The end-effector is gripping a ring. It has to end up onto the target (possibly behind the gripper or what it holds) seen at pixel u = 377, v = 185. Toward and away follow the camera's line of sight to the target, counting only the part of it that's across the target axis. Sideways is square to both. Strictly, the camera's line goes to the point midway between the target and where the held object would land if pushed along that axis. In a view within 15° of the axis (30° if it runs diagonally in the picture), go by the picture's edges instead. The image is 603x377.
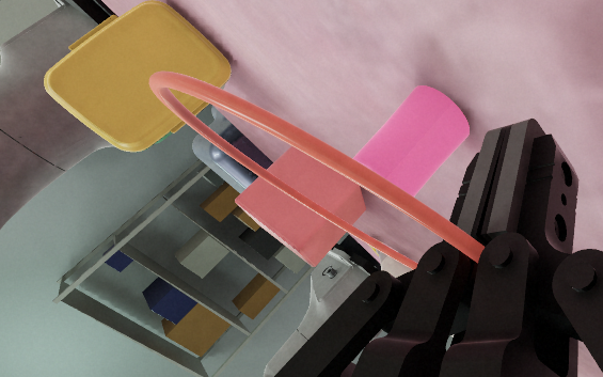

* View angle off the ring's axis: 83°
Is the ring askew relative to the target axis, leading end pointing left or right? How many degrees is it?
Left, 8°
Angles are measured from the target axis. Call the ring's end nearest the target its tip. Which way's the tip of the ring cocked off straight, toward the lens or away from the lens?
Toward
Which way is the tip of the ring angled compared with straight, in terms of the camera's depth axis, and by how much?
Toward the camera, 4°
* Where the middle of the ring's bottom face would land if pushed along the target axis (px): (391, 183)
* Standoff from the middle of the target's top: 14 mm
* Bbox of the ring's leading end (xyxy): [158, 69, 554, 317]
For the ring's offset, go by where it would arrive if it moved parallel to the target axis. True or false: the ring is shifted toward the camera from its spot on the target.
True
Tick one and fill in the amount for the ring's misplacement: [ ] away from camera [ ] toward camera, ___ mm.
Toward camera, 15 mm
